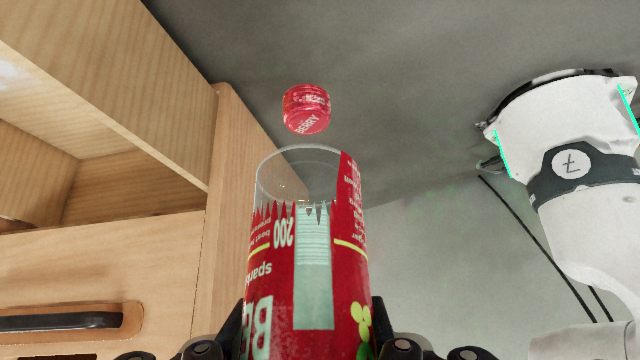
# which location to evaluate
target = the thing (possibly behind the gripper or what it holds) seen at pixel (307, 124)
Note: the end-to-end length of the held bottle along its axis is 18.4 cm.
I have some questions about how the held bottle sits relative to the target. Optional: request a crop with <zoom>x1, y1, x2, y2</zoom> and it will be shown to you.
<zoom>160, 20, 500, 360</zoom>
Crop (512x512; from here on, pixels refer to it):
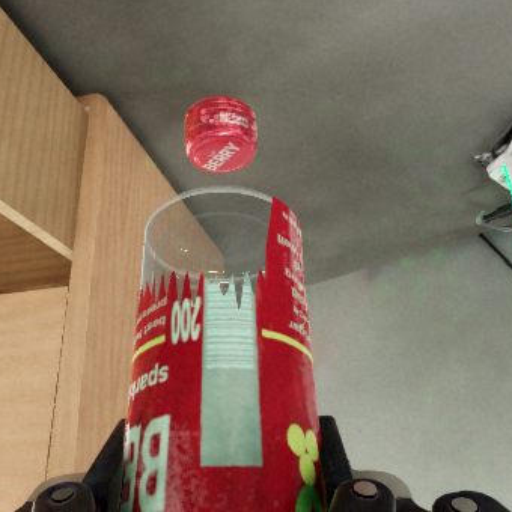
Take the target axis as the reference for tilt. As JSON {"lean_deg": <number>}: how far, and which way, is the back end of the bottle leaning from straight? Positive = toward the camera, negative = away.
{"lean_deg": 12.3}
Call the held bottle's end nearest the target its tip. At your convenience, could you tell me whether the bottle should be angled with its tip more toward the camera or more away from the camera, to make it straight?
Toward
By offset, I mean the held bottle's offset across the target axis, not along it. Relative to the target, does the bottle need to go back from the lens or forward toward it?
Back from the lens, 2 mm.
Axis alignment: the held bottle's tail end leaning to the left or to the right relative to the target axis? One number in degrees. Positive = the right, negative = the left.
-1.0
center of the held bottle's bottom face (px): (222, 230)
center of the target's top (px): (221, 157)
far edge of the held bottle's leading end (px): (223, 269)
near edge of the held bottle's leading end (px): (222, 181)
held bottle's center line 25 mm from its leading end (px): (222, 291)
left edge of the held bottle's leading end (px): (151, 230)
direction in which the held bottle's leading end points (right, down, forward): [-0.02, -0.80, 0.60]
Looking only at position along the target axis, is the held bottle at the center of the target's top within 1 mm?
no
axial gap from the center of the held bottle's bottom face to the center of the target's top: 32 mm
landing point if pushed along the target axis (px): (221, 153)
